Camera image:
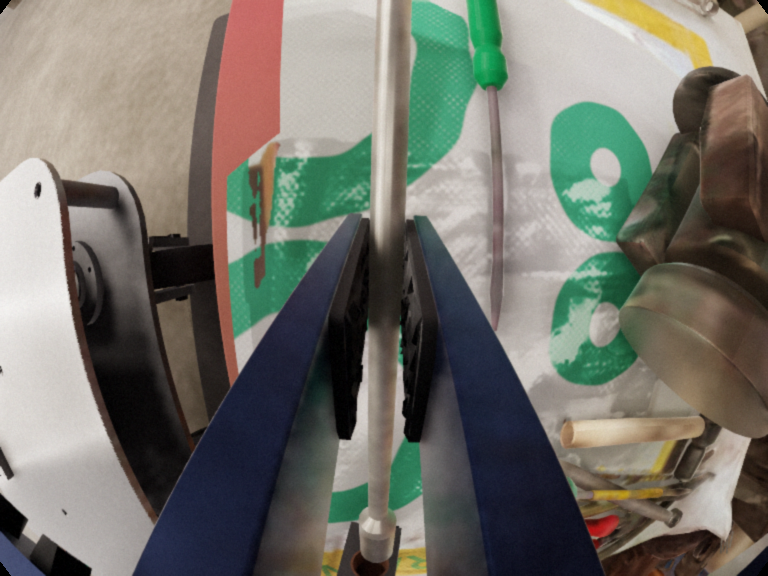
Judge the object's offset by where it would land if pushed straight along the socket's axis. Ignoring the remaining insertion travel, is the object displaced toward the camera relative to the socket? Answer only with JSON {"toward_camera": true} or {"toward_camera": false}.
{"toward_camera": true}

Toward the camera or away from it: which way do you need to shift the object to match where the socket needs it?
Away

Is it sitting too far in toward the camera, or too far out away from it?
Too far in toward the camera

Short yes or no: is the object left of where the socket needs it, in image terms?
No

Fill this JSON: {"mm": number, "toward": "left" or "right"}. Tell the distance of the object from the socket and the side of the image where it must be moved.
{"mm": 4, "toward": "left"}

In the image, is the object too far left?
No
